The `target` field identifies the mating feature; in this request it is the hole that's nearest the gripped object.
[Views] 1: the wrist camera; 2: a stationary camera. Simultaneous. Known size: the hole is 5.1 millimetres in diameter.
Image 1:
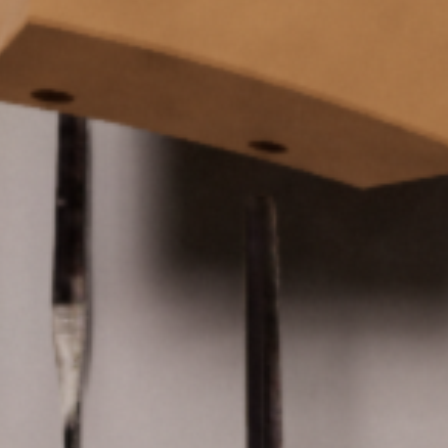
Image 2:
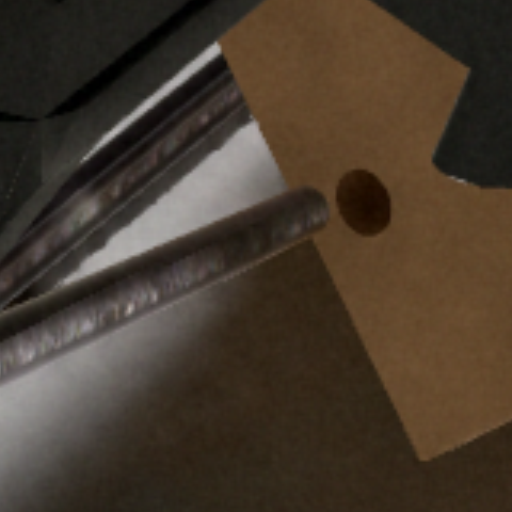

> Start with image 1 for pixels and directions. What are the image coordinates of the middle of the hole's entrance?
(267, 146)
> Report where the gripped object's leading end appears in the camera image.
(259, 196)
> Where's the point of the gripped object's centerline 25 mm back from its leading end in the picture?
(263, 385)
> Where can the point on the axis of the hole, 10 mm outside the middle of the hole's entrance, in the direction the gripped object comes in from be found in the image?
(256, 220)
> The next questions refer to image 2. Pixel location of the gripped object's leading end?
(314, 207)
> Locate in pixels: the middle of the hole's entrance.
(363, 202)
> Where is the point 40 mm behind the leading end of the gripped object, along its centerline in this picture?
(86, 310)
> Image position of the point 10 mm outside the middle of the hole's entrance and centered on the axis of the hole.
(280, 239)
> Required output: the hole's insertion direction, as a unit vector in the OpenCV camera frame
[0.60, -0.26, 0.76]
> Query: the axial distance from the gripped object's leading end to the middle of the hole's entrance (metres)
0.0073 m
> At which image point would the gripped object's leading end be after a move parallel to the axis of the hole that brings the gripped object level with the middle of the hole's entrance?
(375, 180)
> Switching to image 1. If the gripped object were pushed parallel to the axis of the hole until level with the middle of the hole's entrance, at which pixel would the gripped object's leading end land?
(268, 142)
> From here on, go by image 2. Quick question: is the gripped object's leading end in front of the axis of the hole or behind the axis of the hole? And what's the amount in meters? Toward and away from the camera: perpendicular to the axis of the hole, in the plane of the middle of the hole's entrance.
In front, 0.0019 m
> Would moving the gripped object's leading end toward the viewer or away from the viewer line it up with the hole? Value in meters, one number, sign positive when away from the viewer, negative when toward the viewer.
0.0019
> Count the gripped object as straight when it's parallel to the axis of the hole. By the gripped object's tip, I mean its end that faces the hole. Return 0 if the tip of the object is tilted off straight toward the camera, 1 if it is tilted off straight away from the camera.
1
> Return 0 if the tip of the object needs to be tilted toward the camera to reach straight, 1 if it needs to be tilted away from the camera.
0
